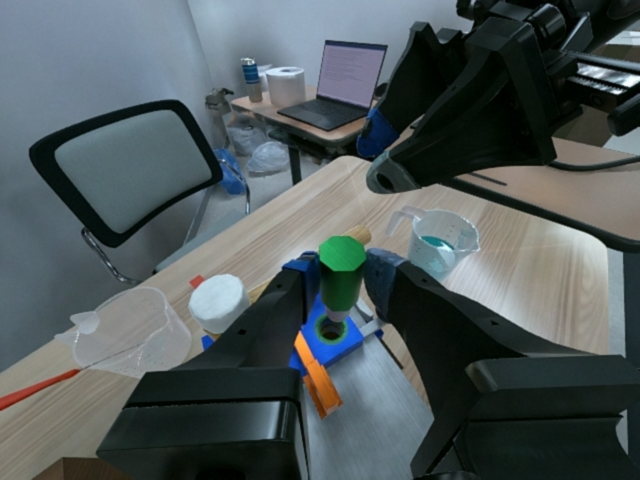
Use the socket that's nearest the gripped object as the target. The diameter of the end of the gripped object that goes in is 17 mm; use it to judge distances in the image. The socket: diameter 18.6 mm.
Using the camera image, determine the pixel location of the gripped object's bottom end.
(337, 312)
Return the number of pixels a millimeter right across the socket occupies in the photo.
1.3
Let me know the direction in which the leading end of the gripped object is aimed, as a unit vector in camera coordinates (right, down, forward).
[0.02, 0.68, 0.73]
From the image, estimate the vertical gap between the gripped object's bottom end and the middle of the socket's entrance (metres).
0.033 m
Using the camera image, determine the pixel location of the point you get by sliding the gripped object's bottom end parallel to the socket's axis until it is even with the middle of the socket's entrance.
(336, 331)
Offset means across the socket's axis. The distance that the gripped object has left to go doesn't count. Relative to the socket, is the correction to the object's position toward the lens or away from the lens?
Away from the lens
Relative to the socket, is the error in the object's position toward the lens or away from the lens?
Toward the lens
